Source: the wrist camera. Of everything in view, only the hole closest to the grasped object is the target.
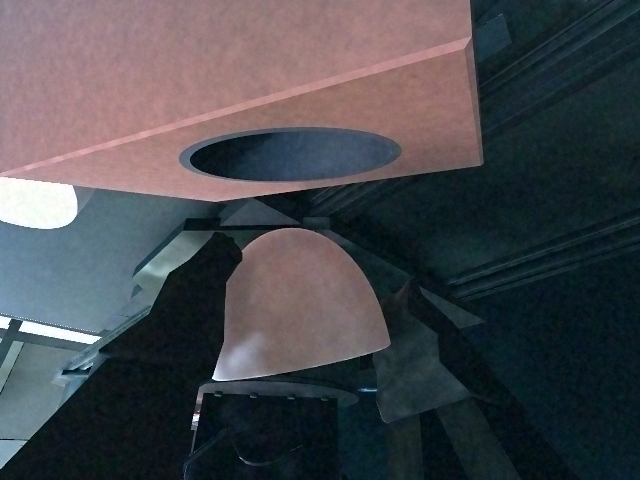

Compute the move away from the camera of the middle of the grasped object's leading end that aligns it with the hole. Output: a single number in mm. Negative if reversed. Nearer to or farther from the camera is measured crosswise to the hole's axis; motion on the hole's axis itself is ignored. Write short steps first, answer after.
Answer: Leading end at (282, 231), hole at (293, 163)
Gap along the axis ≈ 13.3 mm
Pushed straight in, it lands at (279, 174)
Its miss has a component of 11.1 px away from the camera
Scale that way ≈ 1.0 px/mm
Offset = 11.1 / 1.0 = 11.1 mm
So: -11.1
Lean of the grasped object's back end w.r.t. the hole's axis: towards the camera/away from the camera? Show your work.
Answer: If it were straight, the grasped object would be seen about 88° from end-on
It's seen about 73° from end-on
Its back end leans 88 - 73 = 15° towards the camera, so its leading end points away from the camera
So: Towards
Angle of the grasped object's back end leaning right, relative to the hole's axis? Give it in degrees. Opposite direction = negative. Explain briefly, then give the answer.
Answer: Leading end at (282, 231)
20 mm back along its center line: (296, 317)
If it were straight, that would be at (287, 316)
The difference has a component of 9.3 px right
At about 4.44 px/mm, that's 9.3 / 4.44 = 2.1 mm
Its back end leans asin(2.1 / 20) = 6° that way, so its leading end points left
So: 6
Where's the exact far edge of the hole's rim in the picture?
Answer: (292, 181)
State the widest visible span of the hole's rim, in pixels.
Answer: 202 px
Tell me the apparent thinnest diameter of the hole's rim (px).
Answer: 49 px
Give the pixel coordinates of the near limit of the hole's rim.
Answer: (294, 131)
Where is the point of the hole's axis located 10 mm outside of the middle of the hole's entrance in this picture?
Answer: (295, 212)
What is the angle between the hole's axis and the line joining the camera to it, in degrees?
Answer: 77°
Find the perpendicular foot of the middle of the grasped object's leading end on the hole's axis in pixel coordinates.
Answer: (296, 228)
